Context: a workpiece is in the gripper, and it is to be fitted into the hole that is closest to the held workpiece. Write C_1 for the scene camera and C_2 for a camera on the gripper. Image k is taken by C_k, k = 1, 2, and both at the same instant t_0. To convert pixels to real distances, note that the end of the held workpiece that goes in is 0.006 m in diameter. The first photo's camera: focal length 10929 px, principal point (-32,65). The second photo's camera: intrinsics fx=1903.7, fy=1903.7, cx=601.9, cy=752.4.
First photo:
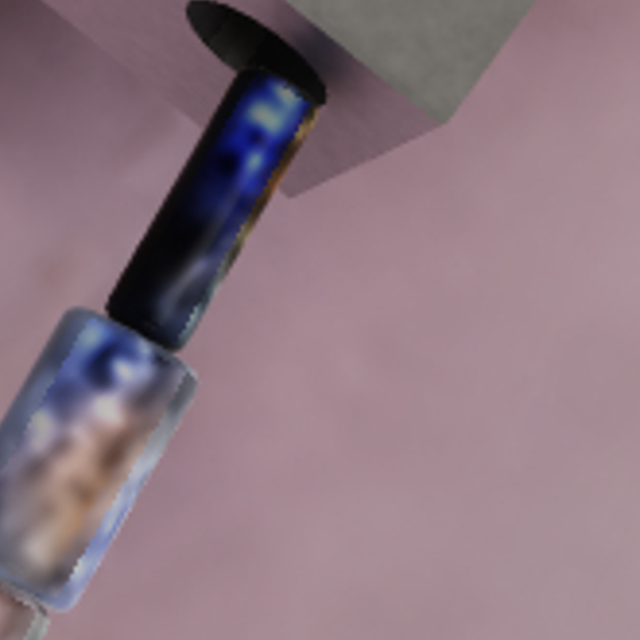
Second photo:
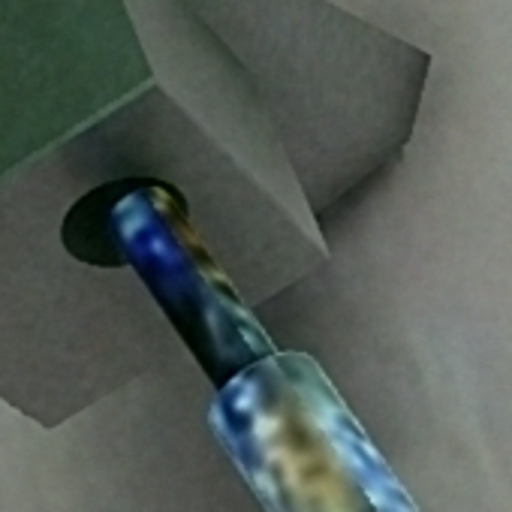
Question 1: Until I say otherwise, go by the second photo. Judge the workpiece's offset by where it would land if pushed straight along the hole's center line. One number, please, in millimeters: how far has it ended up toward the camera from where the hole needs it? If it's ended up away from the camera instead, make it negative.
+3.2 mm
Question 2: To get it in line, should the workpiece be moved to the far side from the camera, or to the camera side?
To the far side from the camera, 3.2 mm.
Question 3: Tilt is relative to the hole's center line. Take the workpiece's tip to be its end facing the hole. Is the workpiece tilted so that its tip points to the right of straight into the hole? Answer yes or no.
no
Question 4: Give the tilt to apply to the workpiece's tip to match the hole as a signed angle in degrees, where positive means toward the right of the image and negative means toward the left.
+12°
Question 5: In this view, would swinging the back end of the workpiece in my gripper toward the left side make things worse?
No
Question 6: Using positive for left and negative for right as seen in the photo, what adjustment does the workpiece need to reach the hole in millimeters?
+1.2 mm
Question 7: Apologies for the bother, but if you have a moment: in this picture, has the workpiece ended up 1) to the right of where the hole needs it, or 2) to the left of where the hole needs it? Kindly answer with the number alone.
1
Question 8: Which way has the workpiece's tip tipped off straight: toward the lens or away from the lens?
Toward the lens, by 9°.
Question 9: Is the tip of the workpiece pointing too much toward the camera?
Yes
